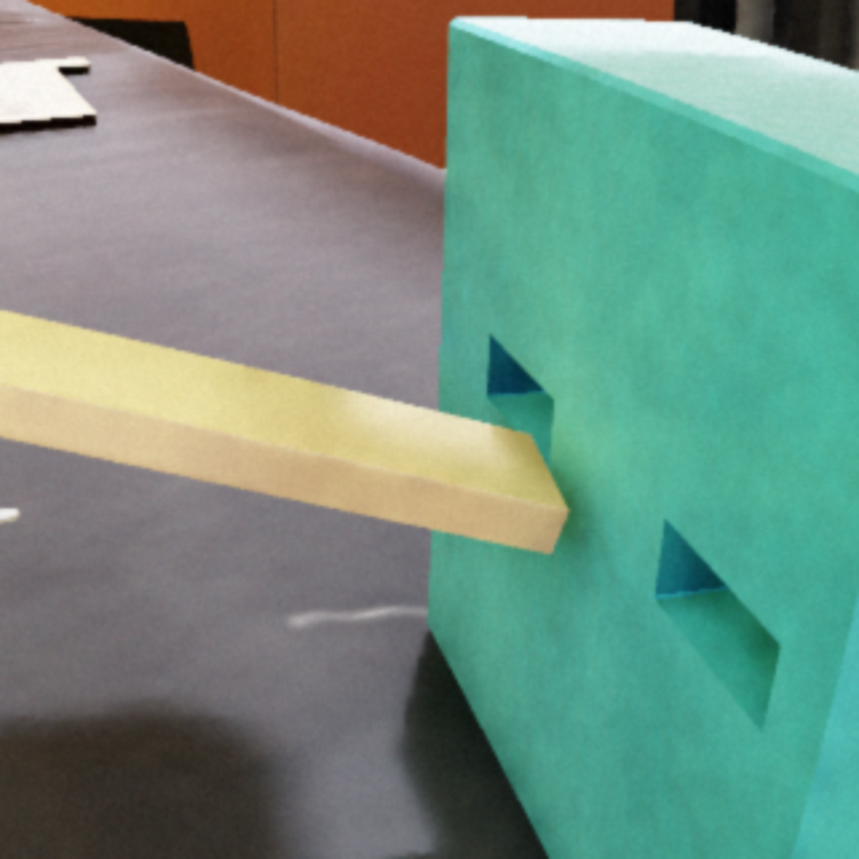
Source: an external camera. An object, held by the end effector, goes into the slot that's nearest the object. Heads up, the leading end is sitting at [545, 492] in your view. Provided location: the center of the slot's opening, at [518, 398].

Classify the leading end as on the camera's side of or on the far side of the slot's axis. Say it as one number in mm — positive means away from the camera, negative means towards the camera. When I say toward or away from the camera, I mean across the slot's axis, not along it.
-6

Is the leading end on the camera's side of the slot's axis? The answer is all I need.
yes

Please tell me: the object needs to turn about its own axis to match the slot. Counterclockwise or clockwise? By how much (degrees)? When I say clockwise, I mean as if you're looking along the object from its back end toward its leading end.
2.2° counterclockwise

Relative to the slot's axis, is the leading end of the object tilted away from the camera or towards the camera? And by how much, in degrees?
4.0° away

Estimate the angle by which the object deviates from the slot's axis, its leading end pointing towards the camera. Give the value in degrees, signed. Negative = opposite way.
-4.0
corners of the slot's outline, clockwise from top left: [489, 333], [554, 400], [548, 470], [486, 396]
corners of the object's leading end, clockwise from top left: [530, 434], [580, 512], [560, 557], [514, 474]
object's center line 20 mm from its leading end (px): [229, 419]
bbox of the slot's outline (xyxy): [486, 333, 554, 470]
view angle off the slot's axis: 70.4°
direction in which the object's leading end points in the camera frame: [0.96, 0.21, 0.19]
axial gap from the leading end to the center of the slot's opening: 1 mm
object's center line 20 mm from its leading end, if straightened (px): [219, 521]
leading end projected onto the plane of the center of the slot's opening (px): [559, 491]
